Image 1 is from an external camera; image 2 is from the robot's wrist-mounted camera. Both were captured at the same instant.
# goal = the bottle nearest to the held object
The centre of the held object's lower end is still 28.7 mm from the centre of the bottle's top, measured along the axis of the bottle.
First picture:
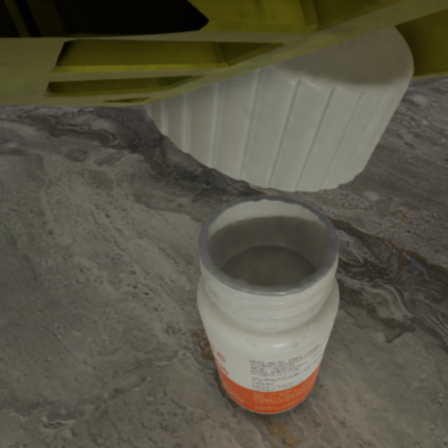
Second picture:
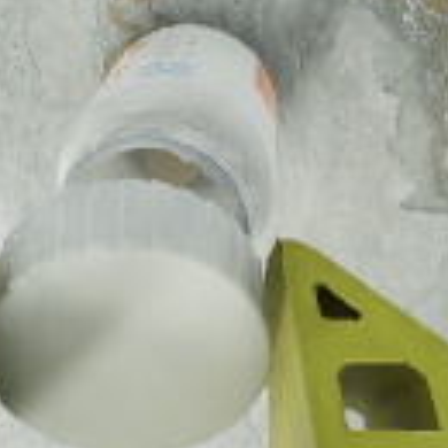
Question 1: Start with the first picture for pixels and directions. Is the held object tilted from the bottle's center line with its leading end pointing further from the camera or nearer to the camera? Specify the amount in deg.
5° further
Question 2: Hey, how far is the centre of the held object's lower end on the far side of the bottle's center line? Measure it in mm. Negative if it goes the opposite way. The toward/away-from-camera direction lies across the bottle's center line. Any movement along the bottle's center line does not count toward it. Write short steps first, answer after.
The first picture: leading end at [264, 109], bottle at [269, 237]
The second picture: leading end at [127, 294], bottle at [150, 231]
Let g be the gap along the axis, d the offset away from the first picture's camera, and s the offset to the right in the first picture
s ≈ -0.9 mm
In the first picture it looks 22.3 mm out along the axis: 0.74 g + 0.68 d = 22.3
In the second picture it looks 10.2 mm out along the axis: 0.41 g - 0.85 d + 0.32 s = 10.2
Solving: g = 28.7 mm, d = 1.5 mm
Answer: 1.5
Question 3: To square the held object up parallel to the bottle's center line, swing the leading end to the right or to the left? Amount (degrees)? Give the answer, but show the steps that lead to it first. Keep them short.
Leading end at [264, 109]
10 mm back along its center line: [279, 44]
If it were straight, that would be at [264, 39]
The difference has a component of 15.1 px to the right
At about 6.5 px/mm, that's 15.1 / 6.5 = 2.3 mm
Its rear end leans asin(2.3 / 10) = 13° that way, so its leading end points to the left
Answer: 13° right
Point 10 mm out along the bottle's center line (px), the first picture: [269, 204]
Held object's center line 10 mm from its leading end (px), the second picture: [127, 337]
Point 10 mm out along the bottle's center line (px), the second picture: [142, 254]
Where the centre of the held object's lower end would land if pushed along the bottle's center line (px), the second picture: [151, 221]
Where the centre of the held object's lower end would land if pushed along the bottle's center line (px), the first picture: [265, 232]
